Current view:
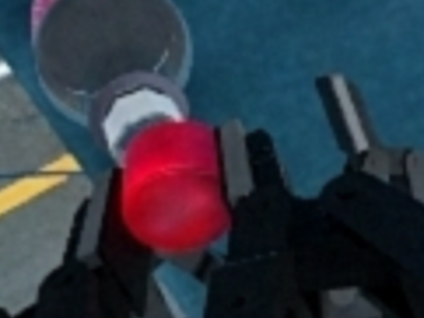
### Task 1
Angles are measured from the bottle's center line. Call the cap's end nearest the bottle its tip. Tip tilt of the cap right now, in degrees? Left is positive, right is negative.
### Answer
-13°
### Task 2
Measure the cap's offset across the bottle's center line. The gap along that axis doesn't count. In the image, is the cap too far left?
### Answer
No
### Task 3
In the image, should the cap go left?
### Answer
Yes
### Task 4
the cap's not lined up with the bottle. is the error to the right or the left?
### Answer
to the right
